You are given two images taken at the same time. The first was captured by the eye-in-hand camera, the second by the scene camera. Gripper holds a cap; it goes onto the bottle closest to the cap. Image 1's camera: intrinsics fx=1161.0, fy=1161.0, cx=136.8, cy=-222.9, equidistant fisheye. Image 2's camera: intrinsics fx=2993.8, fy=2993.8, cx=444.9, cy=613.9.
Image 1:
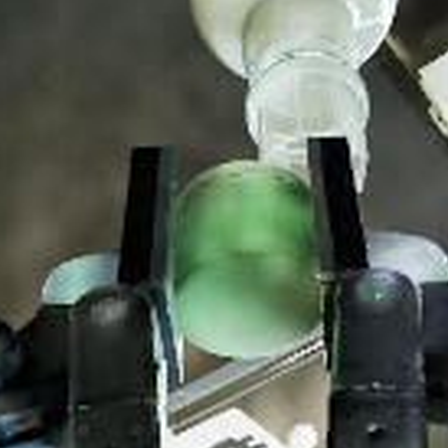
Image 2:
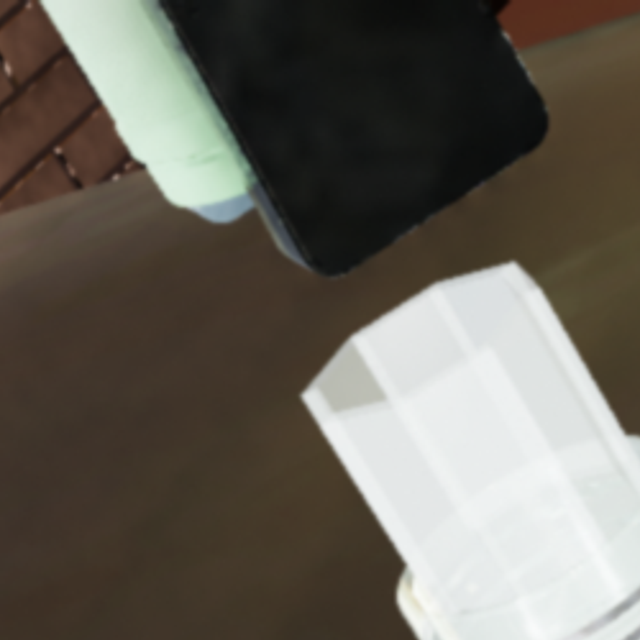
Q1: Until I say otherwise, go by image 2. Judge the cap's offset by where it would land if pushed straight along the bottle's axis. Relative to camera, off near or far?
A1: Far
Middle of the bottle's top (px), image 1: (313, 172)
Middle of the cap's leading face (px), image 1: (245, 216)
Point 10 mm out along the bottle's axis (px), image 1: (317, 206)
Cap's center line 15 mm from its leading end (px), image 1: (247, 275)
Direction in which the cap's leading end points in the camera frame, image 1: [0.06, -0.33, 0.94]
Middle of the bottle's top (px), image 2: (418, 342)
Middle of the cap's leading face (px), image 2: (306, 115)
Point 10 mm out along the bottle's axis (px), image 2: (352, 232)
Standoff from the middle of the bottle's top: 16.0 mm
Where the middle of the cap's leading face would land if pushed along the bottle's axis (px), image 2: (408, 285)
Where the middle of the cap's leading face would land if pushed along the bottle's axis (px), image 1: (244, 160)
